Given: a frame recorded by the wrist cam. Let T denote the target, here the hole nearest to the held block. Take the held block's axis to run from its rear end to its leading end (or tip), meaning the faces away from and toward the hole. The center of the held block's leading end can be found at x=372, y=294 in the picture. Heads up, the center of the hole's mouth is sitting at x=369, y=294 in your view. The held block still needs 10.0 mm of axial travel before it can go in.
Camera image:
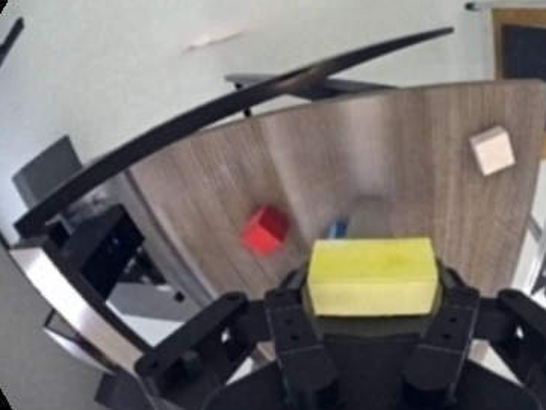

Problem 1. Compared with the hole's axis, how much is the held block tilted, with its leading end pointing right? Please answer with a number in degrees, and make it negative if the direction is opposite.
+1.8

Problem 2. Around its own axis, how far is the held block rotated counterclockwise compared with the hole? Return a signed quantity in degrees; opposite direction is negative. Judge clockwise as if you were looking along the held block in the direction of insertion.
-0.3

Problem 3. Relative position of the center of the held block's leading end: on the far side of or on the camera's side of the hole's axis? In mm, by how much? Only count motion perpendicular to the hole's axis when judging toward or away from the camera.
7.2 mm to the camera's side

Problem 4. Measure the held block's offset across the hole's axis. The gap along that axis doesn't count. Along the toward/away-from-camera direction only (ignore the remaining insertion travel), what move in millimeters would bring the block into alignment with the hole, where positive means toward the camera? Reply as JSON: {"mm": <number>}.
{"mm": -7.2}

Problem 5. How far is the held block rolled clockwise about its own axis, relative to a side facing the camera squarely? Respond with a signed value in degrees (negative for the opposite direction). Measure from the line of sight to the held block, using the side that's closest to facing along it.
+1.5

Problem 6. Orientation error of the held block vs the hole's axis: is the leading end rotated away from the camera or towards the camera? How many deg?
0.7° towards
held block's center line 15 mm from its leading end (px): x=371, y=277
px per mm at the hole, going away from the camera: 1.3
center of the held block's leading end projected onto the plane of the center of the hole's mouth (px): x=372, y=304
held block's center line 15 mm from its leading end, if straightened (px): x=372, y=277
